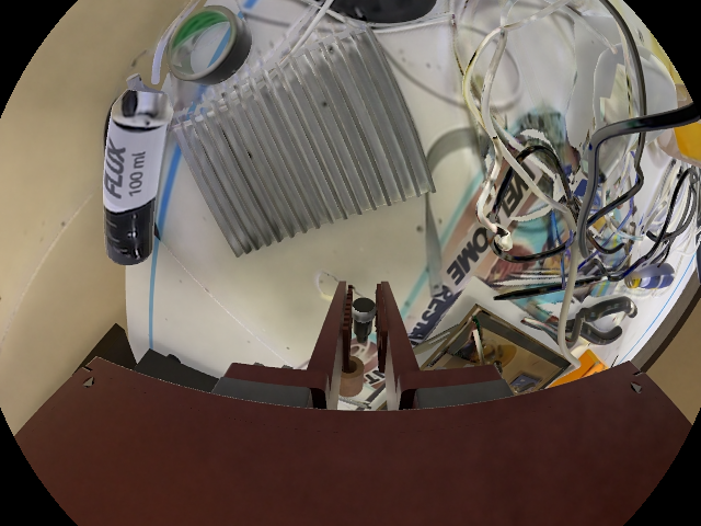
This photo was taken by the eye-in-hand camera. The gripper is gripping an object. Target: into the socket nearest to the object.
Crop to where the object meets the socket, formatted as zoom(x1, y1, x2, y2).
zoom(240, 260, 410, 430)
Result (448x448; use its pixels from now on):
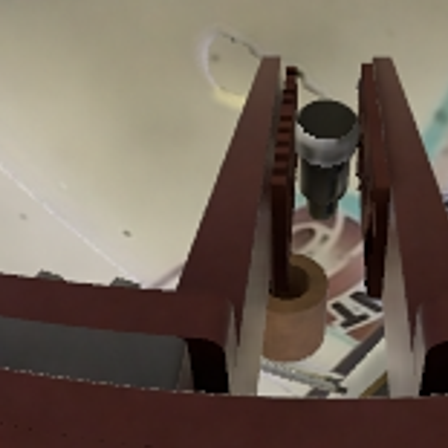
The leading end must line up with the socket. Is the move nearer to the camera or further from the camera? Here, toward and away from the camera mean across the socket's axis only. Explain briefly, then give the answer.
Leading end at [322, 208], socket at [286, 281]
Gap along the axis ≈ 34.1 mm
Pushed straight in, it lands at [316, 306]
Its miss has a component of 23.9 px nearer to the camera
Scale that way ≈ 2.98 px/mm
Offset = 23.9 / 2.98 = 8.0 mm
So: Further
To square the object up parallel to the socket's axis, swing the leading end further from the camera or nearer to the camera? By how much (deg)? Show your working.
If it were straight, the object would be seen about 47° from end-on
It's seen about 37° from end-on
Its back end leans 47 - 37 = 10° nearer to the camera, so its leading end points further from the camera
So: Nearer, 10°
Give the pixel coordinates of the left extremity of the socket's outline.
[262, 280]
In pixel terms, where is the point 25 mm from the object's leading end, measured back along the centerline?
[326, 129]
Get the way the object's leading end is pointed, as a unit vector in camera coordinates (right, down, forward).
[0.00, 0.80, 0.60]
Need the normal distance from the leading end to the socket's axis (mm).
11.1 mm
